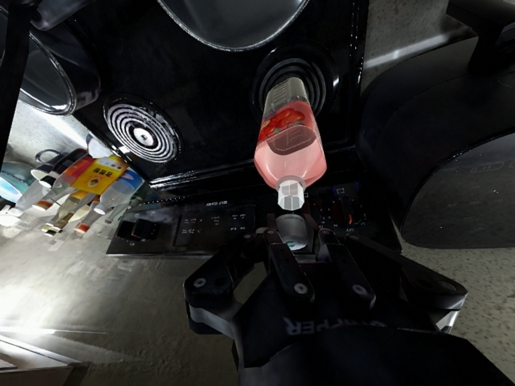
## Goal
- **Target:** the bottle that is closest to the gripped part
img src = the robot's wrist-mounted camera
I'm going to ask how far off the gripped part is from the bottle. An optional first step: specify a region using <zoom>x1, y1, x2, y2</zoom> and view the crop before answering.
<zoom>240, 170, 340, 270</zoom>
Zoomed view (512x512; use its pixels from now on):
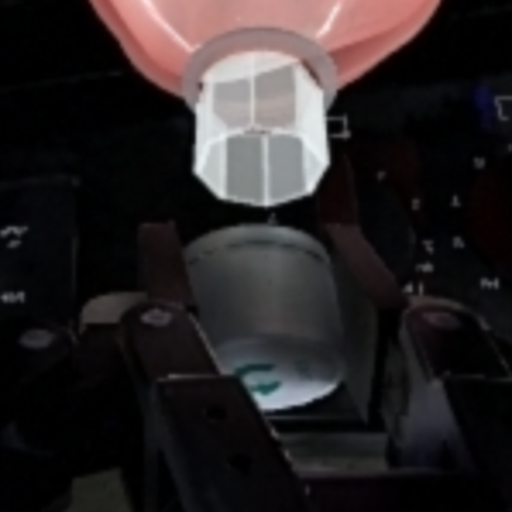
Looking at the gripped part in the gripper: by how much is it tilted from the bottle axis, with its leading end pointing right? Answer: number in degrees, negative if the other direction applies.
-7
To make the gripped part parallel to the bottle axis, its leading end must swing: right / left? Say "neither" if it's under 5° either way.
right
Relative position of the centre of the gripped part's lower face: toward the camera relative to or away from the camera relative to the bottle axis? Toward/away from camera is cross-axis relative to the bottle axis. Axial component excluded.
away
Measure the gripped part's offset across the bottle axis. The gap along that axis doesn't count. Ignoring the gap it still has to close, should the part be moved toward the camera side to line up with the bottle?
Yes
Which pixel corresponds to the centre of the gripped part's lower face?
(249, 268)
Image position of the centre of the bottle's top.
(259, 168)
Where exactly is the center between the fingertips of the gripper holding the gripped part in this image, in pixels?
(243, 268)
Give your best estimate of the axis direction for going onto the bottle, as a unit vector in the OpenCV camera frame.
[0.12, -0.74, 0.66]
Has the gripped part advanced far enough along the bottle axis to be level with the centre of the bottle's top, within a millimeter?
no
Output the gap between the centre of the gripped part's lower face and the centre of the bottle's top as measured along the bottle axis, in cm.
1.40 cm
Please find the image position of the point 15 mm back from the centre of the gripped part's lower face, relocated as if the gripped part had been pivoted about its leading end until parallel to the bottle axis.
(250, 337)
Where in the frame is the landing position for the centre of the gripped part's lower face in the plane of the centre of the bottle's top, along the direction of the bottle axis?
(248, 211)
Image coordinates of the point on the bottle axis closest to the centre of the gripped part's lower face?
(260, 226)
